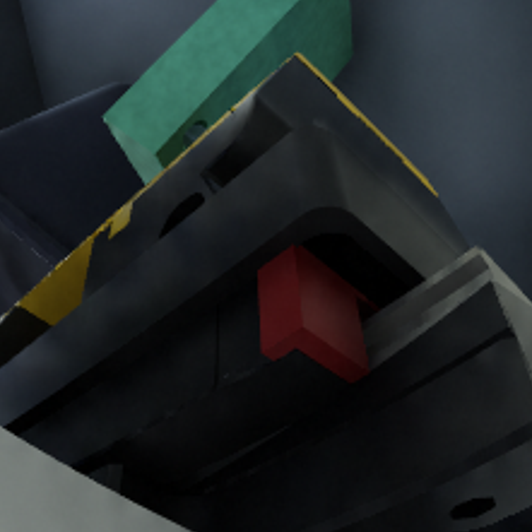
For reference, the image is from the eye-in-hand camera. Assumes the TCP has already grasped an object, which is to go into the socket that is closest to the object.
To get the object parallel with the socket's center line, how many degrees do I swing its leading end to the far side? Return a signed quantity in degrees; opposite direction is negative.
-10.1
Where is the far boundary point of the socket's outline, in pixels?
(202, 140)
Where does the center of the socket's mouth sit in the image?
(195, 135)
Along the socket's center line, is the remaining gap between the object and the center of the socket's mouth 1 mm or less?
yes
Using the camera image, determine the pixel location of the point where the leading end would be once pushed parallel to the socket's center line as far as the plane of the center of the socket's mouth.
(191, 135)
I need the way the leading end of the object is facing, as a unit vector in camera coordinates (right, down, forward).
[-0.63, -0.46, 0.63]
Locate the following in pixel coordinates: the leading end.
(193, 136)
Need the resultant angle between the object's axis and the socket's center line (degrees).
10.1°
